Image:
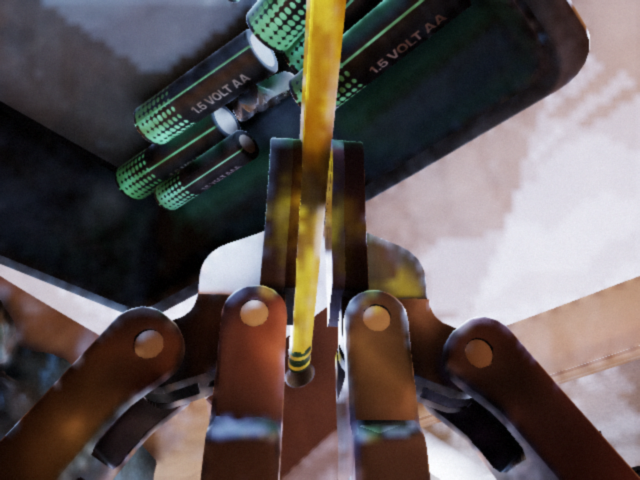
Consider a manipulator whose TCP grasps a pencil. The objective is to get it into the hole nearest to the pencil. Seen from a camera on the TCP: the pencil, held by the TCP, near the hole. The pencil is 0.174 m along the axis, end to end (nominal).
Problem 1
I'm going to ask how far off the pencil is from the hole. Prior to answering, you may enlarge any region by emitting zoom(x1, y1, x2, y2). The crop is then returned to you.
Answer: zoom(250, 320, 350, 420)
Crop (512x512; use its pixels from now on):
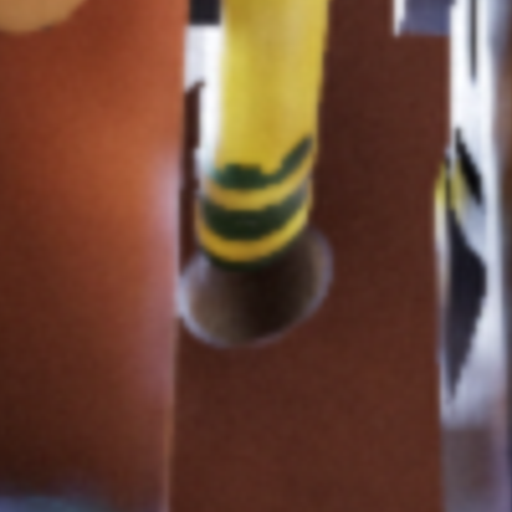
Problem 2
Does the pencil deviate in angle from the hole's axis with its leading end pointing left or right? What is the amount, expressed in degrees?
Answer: 0 degrees
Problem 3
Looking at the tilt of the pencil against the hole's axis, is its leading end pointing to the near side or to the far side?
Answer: Far side
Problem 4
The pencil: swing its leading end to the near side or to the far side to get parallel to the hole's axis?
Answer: Near side
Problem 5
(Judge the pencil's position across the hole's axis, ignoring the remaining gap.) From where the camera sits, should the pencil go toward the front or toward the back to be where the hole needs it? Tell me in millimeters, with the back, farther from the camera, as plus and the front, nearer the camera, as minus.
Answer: +1.9 mm
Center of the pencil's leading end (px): (255, 235)
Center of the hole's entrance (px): (255, 280)
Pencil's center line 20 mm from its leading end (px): (267, 75)
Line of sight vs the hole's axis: 31 degrees
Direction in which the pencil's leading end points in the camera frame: [-0.06, 0.66, 0.75]
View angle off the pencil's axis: 30 degrees
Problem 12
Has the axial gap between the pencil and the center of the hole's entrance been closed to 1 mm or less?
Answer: No
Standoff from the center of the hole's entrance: 8.7 mm
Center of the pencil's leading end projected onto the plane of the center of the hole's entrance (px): (251, 303)
